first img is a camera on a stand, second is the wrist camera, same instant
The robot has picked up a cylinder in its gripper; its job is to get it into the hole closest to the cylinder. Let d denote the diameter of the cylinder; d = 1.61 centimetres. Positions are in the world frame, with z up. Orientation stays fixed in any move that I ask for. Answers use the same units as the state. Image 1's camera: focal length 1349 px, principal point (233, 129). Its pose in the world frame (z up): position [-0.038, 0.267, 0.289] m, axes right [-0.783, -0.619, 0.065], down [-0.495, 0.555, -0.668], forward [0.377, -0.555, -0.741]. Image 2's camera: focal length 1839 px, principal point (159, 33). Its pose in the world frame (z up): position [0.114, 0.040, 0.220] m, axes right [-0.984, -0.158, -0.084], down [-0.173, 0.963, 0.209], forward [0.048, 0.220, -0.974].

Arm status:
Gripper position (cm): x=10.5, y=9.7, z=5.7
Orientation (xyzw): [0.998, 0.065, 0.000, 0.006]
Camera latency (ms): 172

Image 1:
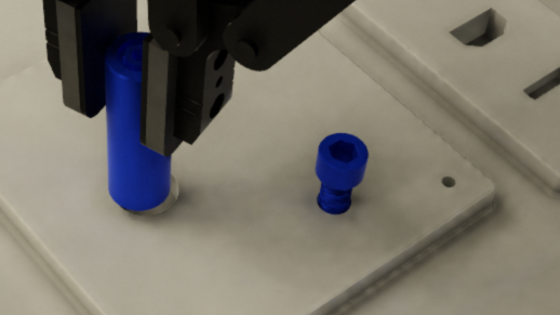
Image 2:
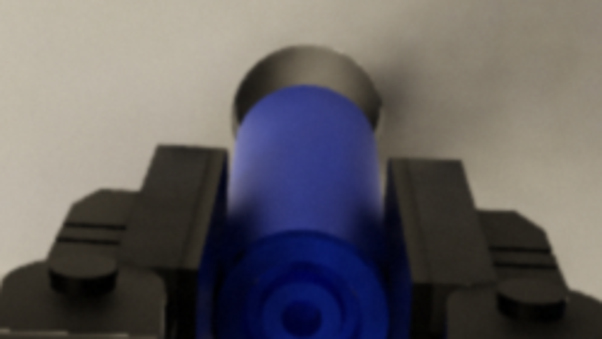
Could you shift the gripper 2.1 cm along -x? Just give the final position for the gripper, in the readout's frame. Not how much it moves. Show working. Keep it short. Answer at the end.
Now at x=10.5, y=9.7, z=5.7
Move by x=-2.1, y=0.0, z=0.0
x: 10.5 - 2.1 = 8.4
y: 9.7 + 0.0 = 9.7
z: 5.7 + 0.0 = 5.7
So: x=8.4, y=9.7, z=5.7
